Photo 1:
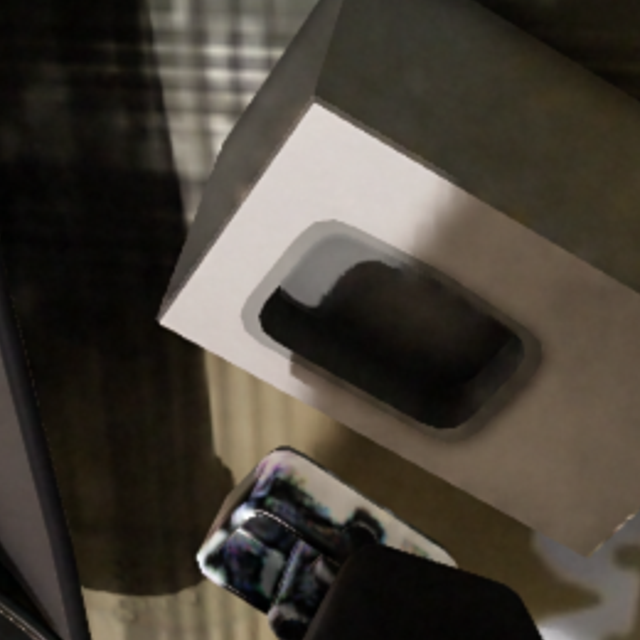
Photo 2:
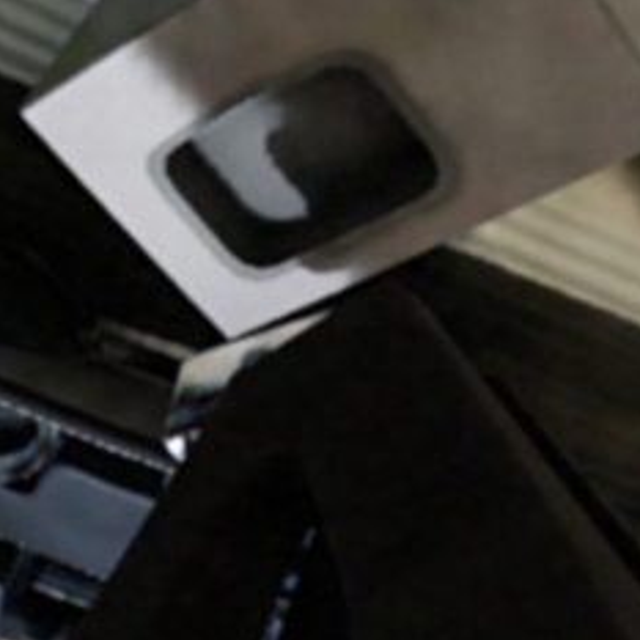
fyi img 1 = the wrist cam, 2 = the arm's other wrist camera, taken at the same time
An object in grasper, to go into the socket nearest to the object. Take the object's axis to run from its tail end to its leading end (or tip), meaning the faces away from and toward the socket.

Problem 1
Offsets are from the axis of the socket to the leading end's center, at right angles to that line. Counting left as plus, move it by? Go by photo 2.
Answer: 6.4 mm
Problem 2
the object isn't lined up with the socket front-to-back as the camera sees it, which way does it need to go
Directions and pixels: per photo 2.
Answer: forward, toward the camera
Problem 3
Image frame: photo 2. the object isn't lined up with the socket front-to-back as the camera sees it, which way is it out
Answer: back, away from the camera
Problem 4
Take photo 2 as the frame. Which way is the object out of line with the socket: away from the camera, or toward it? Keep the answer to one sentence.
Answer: It is out of line away from the camera.
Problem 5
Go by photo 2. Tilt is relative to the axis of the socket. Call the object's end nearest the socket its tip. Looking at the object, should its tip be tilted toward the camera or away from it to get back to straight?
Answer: away
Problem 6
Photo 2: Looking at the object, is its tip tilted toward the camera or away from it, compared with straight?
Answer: toward
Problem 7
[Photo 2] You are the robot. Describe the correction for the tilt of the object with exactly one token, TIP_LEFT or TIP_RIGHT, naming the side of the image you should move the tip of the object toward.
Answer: TIP_LEFT
